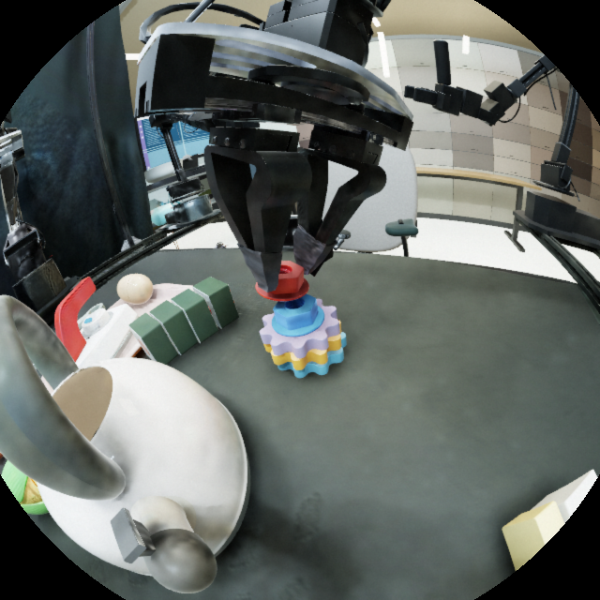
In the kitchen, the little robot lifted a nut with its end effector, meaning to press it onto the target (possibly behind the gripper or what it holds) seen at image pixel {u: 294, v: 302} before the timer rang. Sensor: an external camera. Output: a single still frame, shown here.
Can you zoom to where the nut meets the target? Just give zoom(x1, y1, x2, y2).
zoom(210, 260, 320, 370)
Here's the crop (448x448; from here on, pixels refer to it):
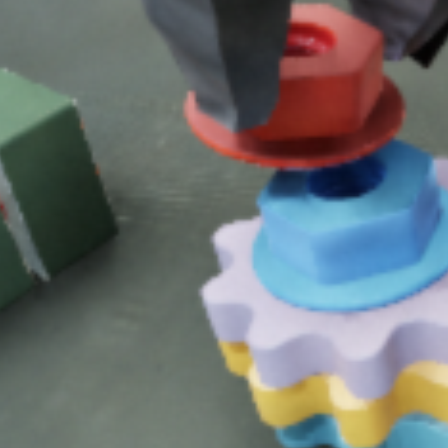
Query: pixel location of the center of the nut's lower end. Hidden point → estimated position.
(295, 110)
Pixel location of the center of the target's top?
(345, 175)
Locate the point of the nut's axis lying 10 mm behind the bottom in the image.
(296, 55)
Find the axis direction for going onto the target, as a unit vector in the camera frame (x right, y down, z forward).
[0.16, 0.83, 0.54]
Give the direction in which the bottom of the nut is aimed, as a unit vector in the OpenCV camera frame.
[-0.05, 0.83, 0.56]
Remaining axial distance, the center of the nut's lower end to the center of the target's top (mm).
6 mm
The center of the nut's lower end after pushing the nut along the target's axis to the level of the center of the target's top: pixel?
(302, 141)
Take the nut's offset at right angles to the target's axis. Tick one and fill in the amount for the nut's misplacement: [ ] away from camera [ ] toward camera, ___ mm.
Away from camera, 13 mm
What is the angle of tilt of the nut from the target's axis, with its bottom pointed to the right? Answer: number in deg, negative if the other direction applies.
-11.6
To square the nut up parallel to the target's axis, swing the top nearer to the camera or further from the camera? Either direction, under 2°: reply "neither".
Further
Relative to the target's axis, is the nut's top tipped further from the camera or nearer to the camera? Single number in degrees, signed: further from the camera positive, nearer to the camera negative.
-2.8
